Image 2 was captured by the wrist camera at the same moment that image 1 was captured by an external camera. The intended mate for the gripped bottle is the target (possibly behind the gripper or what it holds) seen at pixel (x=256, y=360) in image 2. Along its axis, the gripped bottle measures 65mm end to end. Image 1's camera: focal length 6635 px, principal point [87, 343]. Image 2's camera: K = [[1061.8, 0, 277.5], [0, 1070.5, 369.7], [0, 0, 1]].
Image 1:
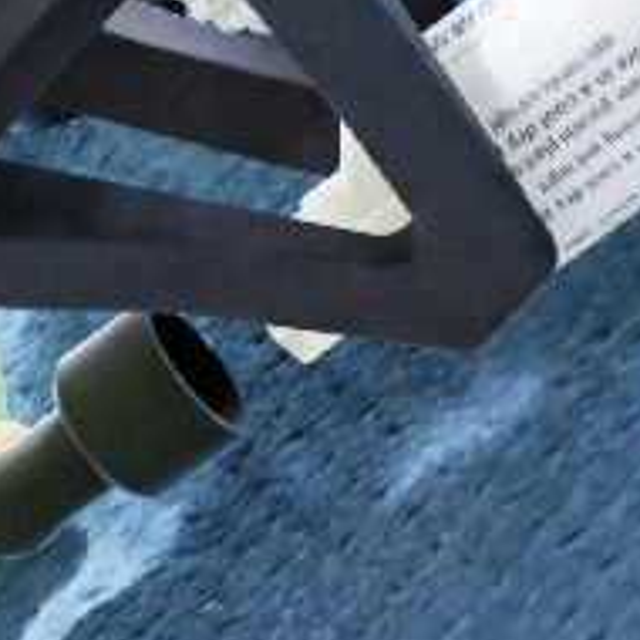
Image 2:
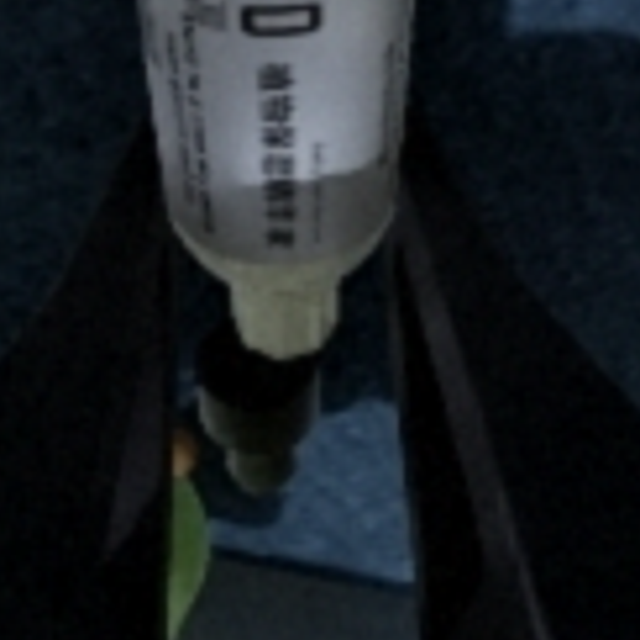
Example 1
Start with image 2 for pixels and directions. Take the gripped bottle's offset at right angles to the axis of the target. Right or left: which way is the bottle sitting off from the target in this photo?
right
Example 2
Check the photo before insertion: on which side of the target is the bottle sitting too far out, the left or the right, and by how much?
The right, 4.4 mm
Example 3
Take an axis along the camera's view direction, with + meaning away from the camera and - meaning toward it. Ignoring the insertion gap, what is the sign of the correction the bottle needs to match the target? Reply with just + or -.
+
